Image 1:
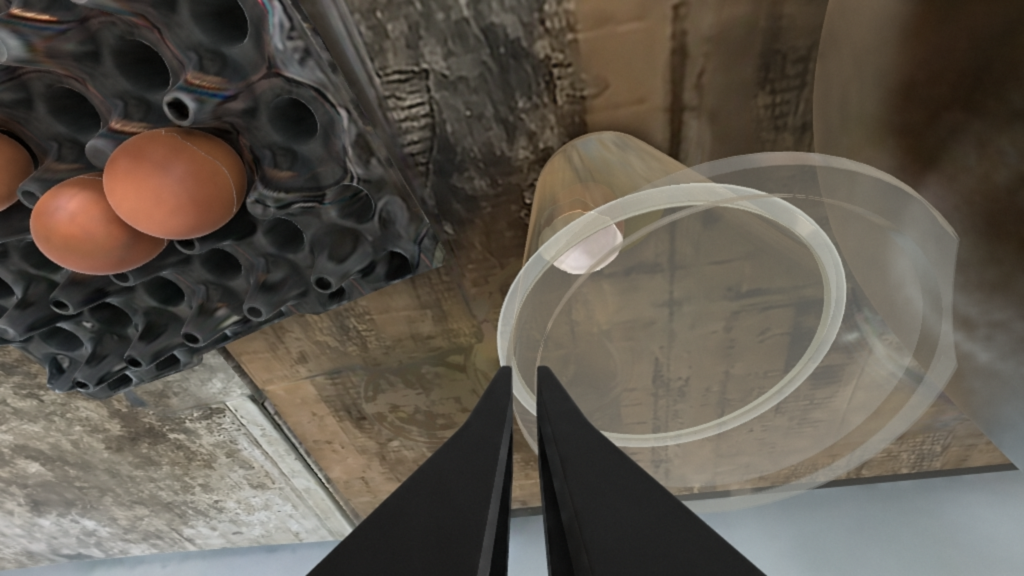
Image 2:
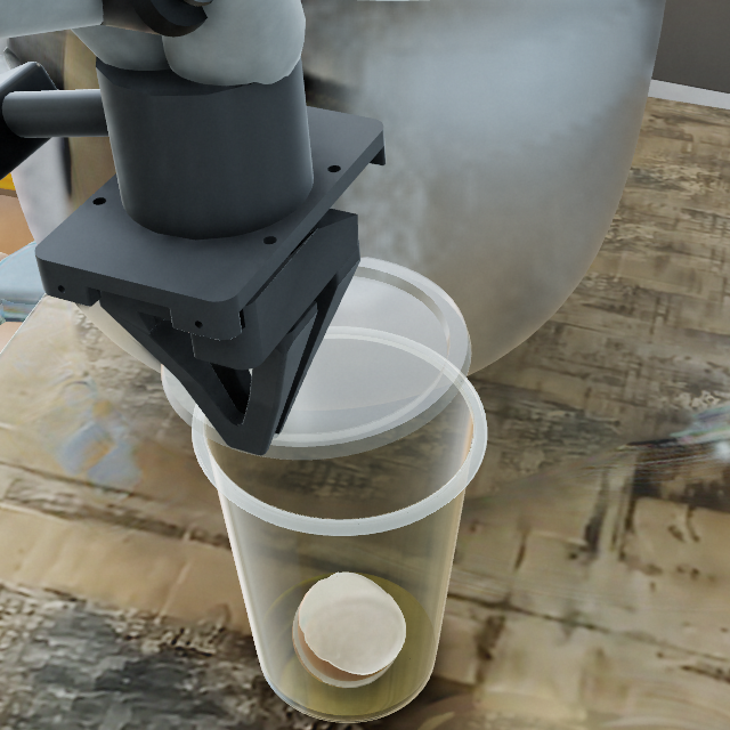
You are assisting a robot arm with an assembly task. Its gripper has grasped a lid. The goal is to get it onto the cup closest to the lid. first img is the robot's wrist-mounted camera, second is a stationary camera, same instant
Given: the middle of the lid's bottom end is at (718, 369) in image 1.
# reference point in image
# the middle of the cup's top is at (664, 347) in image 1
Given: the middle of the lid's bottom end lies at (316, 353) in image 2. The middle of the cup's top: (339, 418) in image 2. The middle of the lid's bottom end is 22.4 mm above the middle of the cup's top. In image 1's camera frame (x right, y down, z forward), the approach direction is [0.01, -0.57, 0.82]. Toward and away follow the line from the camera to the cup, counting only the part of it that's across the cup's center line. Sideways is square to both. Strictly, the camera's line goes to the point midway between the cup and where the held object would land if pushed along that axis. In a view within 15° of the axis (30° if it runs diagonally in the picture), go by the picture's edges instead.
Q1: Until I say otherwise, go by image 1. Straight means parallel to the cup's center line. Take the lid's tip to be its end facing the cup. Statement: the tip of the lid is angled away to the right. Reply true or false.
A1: false

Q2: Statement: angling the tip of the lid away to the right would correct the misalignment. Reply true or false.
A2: true

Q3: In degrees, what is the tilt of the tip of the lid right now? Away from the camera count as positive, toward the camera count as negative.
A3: +5°

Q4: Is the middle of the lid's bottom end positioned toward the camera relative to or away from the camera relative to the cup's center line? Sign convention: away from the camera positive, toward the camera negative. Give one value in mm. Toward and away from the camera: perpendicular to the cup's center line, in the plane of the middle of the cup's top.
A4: -8.5

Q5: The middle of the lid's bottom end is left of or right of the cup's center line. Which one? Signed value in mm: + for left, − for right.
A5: -11.0

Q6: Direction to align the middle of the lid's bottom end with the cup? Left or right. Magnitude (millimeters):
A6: Left, 11.0 mm

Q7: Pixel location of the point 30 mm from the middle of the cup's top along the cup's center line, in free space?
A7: (696, 424)

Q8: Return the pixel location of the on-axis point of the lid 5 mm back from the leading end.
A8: (726, 382)

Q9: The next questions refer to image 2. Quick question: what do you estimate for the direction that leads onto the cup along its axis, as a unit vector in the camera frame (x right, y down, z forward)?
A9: [-0.02, 0.75, 0.66]

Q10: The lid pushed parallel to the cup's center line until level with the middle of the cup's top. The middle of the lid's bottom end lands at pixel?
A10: (315, 398)

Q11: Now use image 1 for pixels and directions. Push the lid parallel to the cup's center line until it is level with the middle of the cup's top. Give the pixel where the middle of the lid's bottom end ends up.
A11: (690, 316)

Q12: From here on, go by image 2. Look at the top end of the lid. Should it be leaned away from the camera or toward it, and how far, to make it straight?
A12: Toward the camera, 2 degrees

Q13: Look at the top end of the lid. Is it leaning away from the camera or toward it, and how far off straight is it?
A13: Away from the camera, 2 degrees

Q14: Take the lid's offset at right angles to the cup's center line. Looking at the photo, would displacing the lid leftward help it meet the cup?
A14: No

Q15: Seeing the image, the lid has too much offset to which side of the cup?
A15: The left

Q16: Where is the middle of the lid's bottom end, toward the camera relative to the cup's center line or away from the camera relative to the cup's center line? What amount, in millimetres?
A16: Away, 10.6 mm
